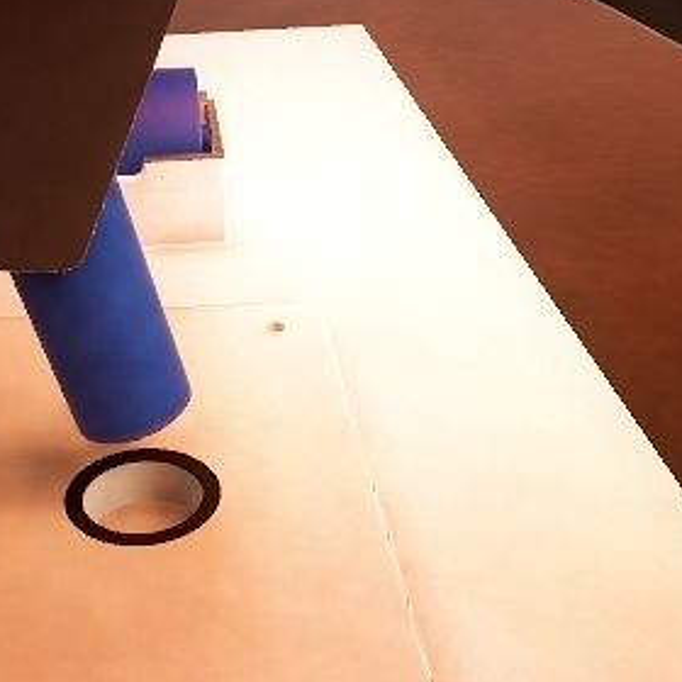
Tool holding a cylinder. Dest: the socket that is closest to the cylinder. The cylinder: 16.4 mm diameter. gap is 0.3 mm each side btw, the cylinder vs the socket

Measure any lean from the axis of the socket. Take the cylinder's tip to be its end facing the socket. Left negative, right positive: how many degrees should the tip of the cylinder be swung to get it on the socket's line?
-13.9°
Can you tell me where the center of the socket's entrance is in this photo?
(142, 494)
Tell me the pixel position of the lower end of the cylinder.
(135, 409)
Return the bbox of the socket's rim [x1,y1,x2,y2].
[81, 457, 202, 533]
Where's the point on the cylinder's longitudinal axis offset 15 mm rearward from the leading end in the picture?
(98, 315)
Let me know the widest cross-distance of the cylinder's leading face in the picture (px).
120
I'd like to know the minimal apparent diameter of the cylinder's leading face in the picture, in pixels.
62
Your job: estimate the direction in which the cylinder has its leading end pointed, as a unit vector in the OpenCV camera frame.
[0.28, 0.78, 0.57]
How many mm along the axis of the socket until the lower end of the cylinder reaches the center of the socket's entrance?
12.6 mm
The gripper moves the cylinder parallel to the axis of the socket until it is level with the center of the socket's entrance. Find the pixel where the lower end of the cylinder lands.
(142, 482)
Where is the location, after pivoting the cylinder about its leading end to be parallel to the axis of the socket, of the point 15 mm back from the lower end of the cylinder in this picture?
(126, 311)
